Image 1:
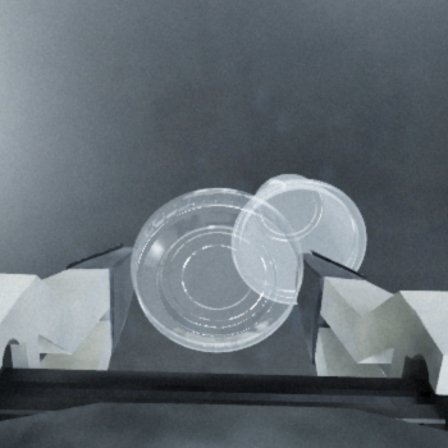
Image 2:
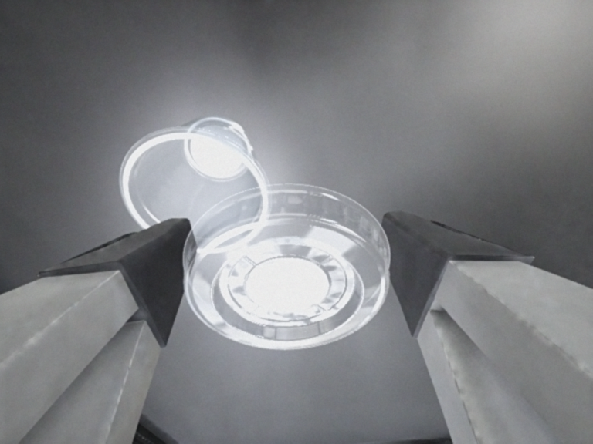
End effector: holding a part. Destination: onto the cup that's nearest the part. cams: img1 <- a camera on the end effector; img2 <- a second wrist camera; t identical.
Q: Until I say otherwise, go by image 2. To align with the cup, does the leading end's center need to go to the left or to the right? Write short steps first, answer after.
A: Leading end at (287, 271), cup at (197, 201)
Gap along the axis ≈ 26.4 mm
Pushed straight on, it lands at (286, 206)
Its miss has a component of 88.8 px to the right
Scale that way ≈ 3.43 px/mm
Offset = 88.8 / 3.43 = 25.9 mm
Final answer: left
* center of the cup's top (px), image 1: (299, 245)
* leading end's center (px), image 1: (217, 270)
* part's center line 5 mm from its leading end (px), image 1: (217, 278)
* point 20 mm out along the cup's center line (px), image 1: (308, 273)
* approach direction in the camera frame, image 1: [-0.03, -0.35, 0.94]
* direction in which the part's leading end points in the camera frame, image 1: [-0.04, -0.35, 0.94]
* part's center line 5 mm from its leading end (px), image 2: (287, 288)
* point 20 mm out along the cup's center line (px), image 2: (179, 247)
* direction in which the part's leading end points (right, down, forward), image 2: [-0.03, -0.61, 0.79]
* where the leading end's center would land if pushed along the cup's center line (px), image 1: (218, 233)
